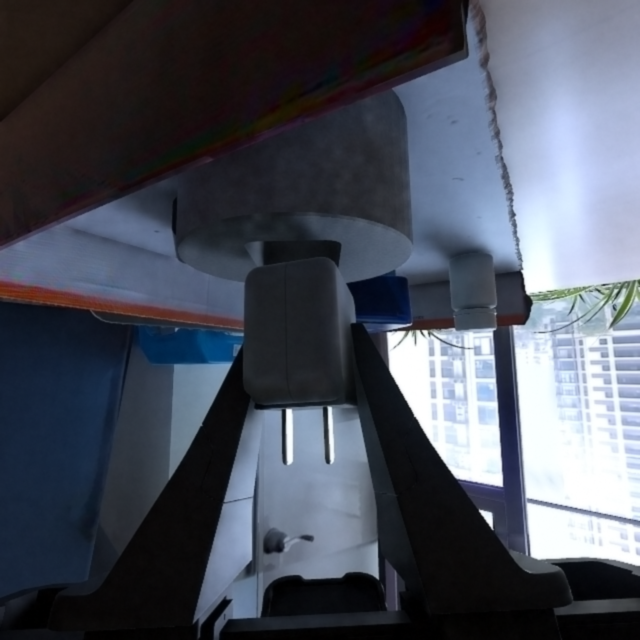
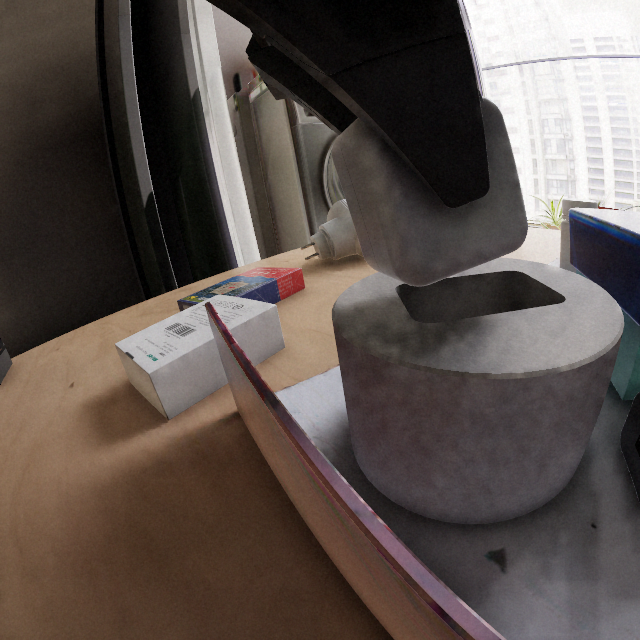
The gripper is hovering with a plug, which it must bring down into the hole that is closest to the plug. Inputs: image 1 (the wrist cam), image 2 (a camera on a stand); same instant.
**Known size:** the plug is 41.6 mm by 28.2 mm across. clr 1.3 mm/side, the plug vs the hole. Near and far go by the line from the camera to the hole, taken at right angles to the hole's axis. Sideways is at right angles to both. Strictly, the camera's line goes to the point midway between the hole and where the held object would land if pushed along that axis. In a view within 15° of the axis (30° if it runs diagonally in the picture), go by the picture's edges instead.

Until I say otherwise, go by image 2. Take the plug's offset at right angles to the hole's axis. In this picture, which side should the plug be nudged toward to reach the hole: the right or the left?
It should be nudged toward the right.

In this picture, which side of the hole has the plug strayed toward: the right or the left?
It has strayed toward the left.

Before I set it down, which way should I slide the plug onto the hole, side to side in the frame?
Right

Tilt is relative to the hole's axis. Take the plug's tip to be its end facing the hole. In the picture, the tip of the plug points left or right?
right
